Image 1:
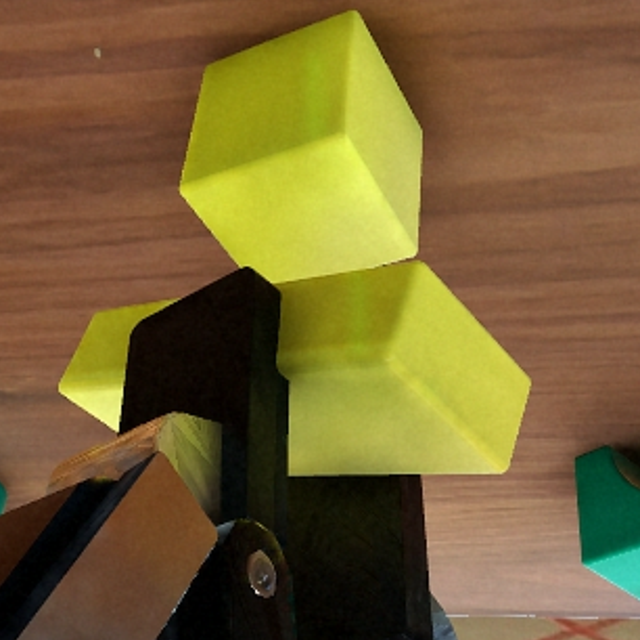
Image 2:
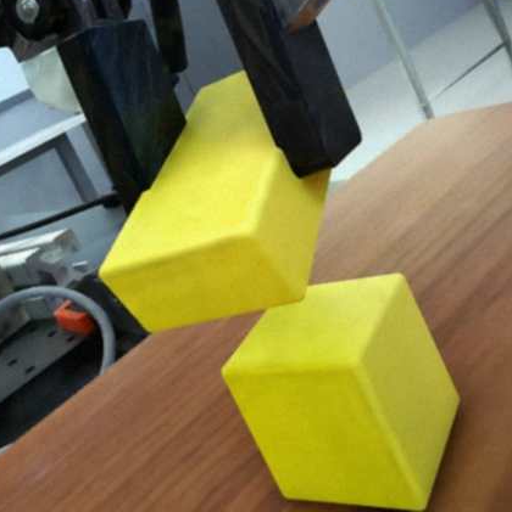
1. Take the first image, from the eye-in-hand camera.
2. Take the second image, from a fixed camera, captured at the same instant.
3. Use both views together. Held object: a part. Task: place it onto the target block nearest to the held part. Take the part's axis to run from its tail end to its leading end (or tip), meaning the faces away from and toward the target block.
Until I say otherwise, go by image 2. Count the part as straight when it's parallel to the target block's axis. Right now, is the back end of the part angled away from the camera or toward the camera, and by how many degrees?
Toward the camera, 13 degrees
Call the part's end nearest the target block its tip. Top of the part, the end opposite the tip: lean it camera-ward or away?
Away
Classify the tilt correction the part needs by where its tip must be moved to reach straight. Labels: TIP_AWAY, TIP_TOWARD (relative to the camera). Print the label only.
TIP_TOWARD
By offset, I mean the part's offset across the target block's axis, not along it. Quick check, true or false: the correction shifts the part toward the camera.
True
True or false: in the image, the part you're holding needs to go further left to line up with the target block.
True
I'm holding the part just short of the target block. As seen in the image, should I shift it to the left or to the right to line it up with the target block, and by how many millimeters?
To the left, 1.0 mm
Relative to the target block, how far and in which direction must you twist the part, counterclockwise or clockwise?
Twist it 9° clockwise.
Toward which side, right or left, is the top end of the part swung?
left
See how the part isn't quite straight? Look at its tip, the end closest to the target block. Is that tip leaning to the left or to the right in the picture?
Right
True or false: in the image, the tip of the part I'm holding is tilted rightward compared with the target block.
True
